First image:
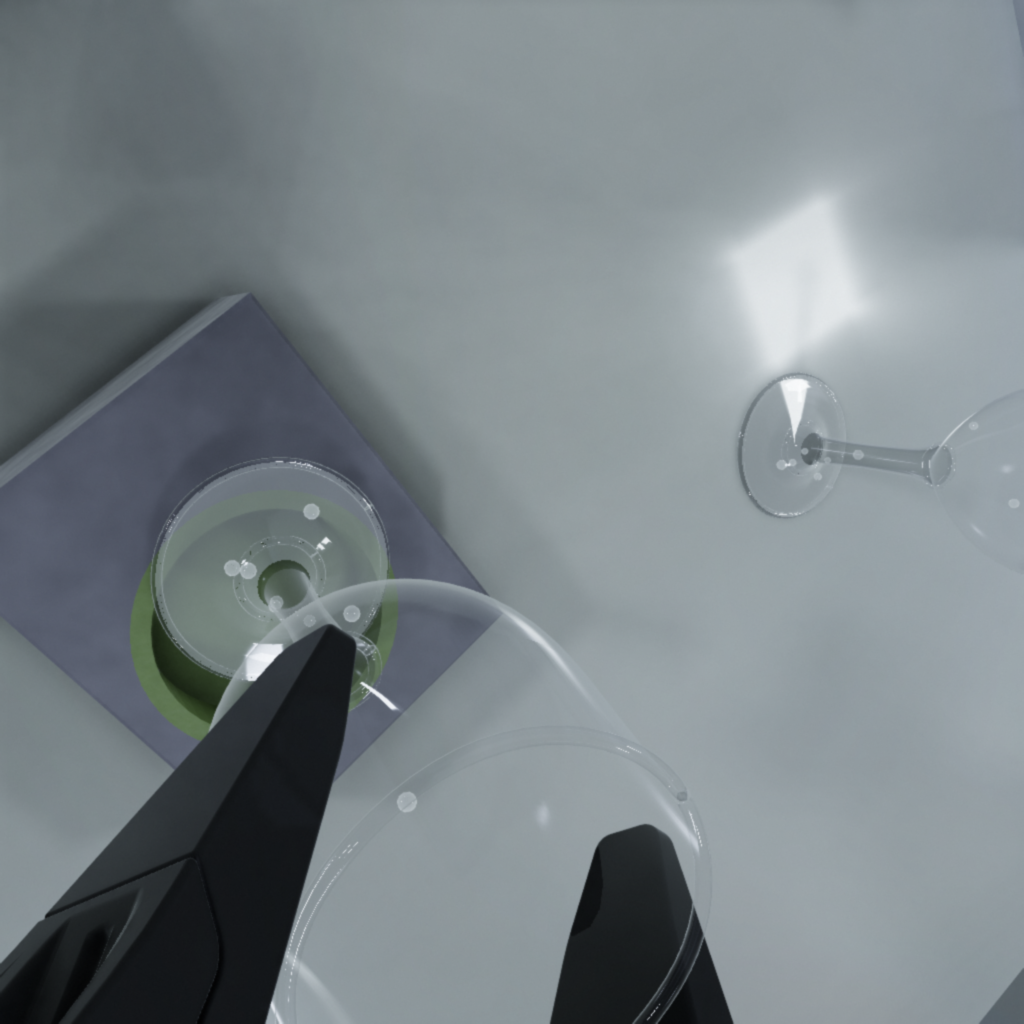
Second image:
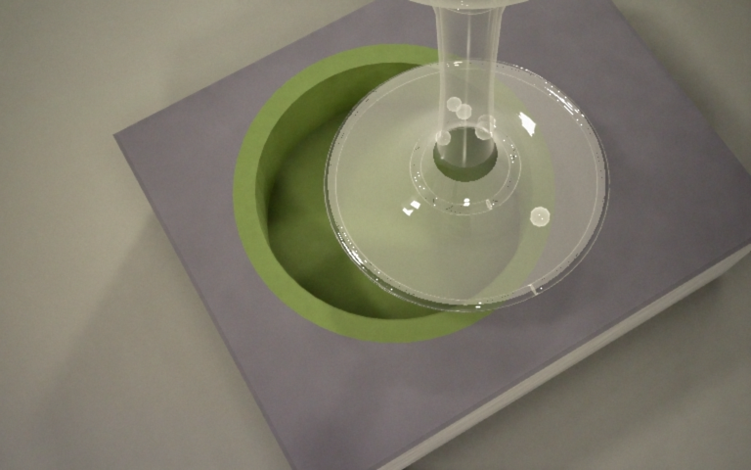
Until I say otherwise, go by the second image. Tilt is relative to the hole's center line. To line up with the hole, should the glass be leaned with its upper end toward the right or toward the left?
Its upper end should be leaned toward the right.

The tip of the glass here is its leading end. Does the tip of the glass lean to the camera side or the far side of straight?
It leans to the camera side, by 4°.

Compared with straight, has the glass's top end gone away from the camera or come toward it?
Away

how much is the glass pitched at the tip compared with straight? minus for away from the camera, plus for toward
+4°

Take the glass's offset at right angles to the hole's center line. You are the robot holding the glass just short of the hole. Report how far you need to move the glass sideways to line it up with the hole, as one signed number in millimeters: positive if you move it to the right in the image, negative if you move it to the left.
-14.4 mm

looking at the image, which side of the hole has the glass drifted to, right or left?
right

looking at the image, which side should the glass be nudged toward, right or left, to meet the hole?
left
